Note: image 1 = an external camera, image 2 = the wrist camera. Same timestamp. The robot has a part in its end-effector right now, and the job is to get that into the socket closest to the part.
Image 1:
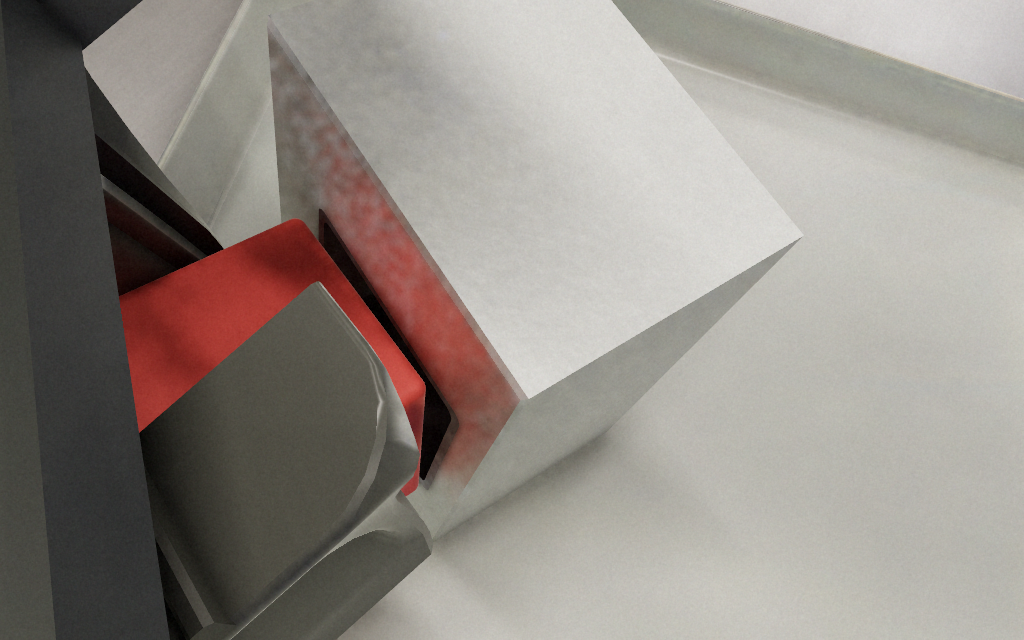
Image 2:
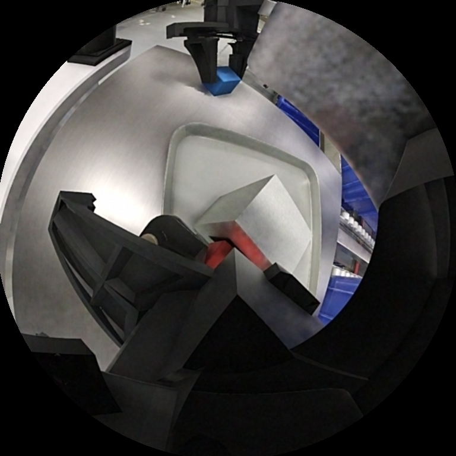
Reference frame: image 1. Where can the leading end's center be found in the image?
(364, 358)

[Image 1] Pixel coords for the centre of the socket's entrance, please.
(378, 362)

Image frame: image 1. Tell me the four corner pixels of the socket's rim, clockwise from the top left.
(324, 218), (452, 416), (423, 482), (322, 321)

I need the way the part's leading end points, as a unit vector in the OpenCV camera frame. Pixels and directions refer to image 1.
[0.80, -0.45, 0.40]

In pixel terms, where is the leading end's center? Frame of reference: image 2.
(232, 255)

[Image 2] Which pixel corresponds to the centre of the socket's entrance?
(232, 252)

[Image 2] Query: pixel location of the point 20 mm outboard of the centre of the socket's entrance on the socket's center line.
(217, 270)

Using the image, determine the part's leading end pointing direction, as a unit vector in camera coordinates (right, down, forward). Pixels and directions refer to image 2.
[0.60, -0.72, 0.34]

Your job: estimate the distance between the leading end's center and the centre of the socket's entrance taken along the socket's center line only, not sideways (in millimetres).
2.6 mm

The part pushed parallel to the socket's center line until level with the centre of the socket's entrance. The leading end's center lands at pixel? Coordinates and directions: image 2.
(234, 252)

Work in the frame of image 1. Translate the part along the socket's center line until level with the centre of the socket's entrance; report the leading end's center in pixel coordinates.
(378, 351)

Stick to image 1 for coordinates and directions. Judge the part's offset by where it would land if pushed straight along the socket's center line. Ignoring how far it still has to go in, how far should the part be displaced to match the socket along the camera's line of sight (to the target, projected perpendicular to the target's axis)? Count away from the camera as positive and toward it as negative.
+3.7 mm

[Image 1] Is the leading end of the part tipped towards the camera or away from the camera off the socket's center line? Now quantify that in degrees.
away, 1 degree

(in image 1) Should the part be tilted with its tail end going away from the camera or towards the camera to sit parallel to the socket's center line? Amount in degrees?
away, 1 degree

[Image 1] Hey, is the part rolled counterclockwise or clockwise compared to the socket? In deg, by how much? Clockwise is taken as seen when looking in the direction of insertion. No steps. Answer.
counterclockwise, 9 degrees

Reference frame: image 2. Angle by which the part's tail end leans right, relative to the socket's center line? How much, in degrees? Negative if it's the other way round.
1
